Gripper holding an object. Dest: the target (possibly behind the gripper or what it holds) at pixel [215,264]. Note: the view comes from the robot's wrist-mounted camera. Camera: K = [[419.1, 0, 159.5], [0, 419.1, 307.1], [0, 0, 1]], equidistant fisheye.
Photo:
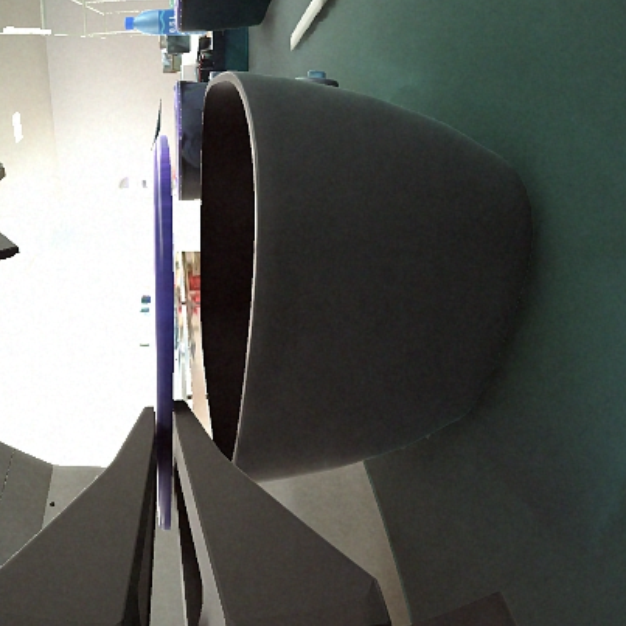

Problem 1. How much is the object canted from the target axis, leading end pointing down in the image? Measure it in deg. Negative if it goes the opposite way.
+1

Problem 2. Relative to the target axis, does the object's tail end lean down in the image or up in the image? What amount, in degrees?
Up, 1°

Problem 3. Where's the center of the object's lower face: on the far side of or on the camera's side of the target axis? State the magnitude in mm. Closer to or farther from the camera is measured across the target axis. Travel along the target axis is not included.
Can't tell exactly from this view: probably between 1.0 mm to the far side and 20.0 mm to the far side. I'd look again from closer, or from another side.

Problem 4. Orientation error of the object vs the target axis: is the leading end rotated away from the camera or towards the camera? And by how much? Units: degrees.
Away, 1°

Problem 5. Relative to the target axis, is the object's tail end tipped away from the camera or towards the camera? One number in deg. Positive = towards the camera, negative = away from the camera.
+1
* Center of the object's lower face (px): (168, 321)
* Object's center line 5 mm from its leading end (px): (156, 321)
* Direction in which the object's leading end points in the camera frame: [1.00, -0.01, 0.00]
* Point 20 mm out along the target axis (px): (163, 265)
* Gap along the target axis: 18.3 mm
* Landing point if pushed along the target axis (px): (214, 320)
